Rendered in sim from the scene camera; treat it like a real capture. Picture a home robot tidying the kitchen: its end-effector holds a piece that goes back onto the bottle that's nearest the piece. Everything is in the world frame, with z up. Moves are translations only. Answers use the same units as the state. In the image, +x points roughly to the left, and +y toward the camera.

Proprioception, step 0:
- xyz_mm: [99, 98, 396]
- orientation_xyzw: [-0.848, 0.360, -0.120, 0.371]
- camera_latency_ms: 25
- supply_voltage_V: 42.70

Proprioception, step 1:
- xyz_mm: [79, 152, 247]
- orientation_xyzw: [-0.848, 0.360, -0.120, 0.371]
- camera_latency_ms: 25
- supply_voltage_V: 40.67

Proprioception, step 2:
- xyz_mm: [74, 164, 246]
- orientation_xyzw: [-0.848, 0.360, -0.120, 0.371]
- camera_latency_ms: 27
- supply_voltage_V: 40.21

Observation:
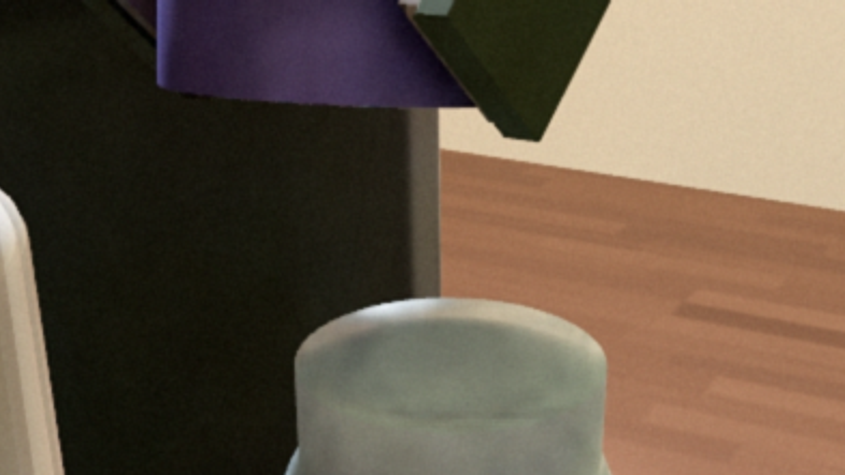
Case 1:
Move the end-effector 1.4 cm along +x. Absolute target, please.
[88, 164, 246]
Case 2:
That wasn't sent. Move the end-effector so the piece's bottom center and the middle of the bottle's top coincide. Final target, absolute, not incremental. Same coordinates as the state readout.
[62, 180, 217]
